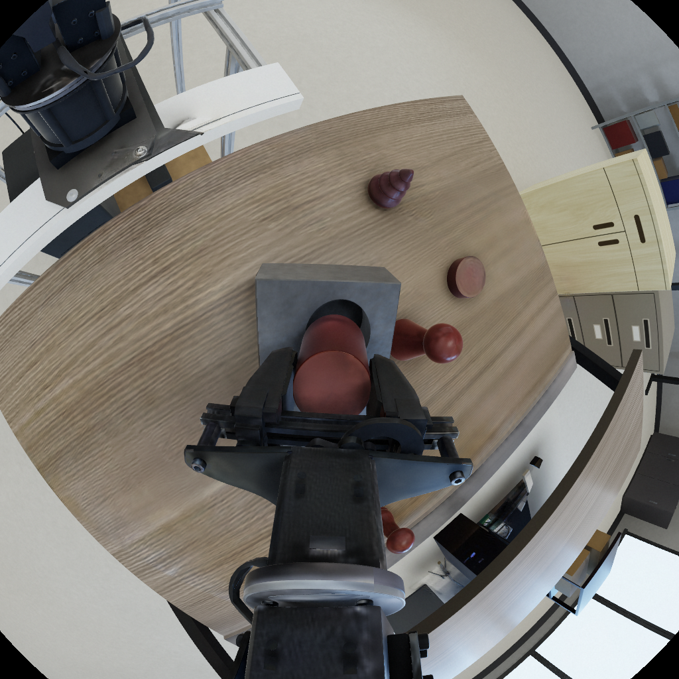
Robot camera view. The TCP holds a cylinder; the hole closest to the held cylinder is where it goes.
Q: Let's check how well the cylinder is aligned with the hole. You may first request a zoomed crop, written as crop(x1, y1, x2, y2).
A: crop(230, 250, 410, 430)
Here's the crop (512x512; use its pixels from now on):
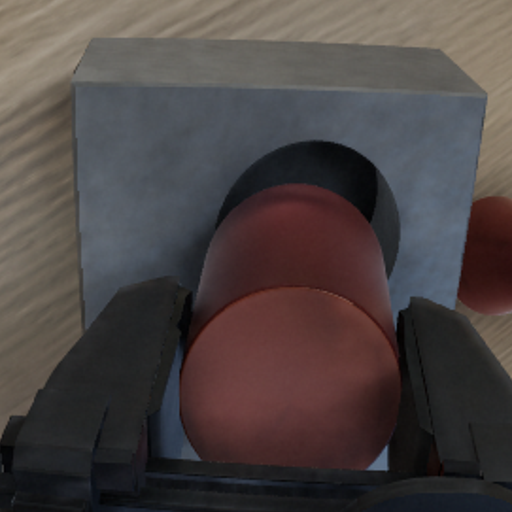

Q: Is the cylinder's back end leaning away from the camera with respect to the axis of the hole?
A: No

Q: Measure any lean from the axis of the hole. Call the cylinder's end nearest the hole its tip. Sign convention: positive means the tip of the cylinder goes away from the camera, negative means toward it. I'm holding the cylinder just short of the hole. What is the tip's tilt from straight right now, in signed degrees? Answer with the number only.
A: 2

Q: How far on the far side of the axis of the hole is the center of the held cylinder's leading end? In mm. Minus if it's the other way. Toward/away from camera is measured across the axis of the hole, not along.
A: 6.1

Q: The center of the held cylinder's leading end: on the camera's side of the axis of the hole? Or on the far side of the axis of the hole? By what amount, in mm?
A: Far side, 6.1 mm

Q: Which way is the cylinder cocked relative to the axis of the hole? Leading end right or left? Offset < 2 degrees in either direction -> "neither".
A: Right

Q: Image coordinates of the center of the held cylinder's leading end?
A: (293, 281)

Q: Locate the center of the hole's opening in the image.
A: (307, 244)

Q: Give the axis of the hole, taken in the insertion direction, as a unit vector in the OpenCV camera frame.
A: [-0.12, -0.45, 0.88]

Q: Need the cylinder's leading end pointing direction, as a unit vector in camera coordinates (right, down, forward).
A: [-0.02, -0.44, 0.90]

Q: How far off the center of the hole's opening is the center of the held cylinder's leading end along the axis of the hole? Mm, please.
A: 2.0 mm

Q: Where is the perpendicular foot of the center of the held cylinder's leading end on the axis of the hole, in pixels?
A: (309, 248)

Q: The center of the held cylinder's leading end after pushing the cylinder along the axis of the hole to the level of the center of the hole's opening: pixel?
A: (292, 276)
